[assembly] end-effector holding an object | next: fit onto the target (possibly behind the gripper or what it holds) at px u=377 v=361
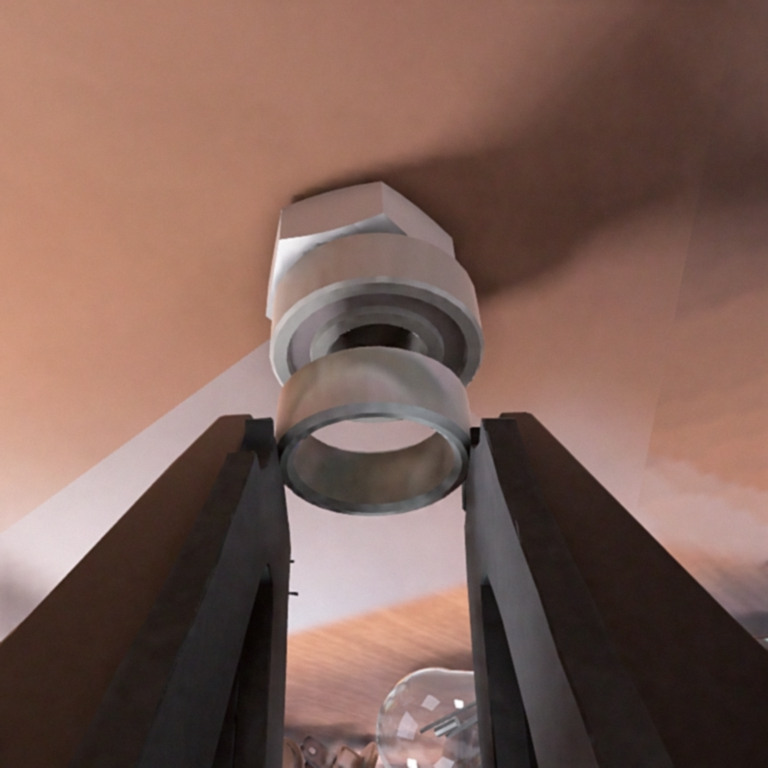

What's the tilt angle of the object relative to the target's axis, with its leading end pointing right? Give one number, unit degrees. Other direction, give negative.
0
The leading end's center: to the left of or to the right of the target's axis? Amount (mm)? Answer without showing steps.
0.5 mm left
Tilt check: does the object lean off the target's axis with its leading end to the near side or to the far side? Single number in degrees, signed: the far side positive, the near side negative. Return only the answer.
-1
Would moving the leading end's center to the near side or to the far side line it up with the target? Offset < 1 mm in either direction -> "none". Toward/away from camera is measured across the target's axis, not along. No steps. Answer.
Far side
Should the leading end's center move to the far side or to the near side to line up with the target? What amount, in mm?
1.4 mm to the far side
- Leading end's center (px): (373, 405)
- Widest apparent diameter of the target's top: 215 px
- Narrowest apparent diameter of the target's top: 146 px
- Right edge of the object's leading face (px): (467, 403)
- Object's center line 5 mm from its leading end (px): (374, 450)
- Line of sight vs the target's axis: 48°
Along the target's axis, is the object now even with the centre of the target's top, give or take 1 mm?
No
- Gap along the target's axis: 6.8 mm
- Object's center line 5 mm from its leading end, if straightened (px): (373, 449)
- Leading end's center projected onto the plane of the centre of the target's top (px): (372, 351)
